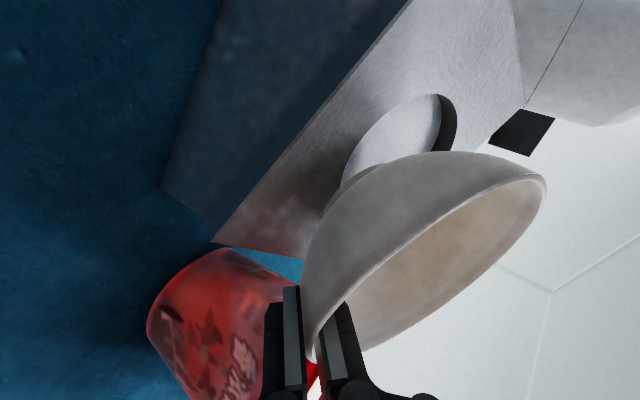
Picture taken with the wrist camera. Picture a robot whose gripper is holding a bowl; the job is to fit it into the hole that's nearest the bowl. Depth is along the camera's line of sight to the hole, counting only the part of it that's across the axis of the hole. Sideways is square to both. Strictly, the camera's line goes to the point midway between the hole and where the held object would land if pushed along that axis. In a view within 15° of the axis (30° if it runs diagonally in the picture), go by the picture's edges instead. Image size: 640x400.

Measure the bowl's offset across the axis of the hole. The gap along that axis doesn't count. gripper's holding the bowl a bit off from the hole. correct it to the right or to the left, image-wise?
to the right

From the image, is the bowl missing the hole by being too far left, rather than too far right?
Yes

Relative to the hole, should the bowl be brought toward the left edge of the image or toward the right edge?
It should be brought toward the right edge.
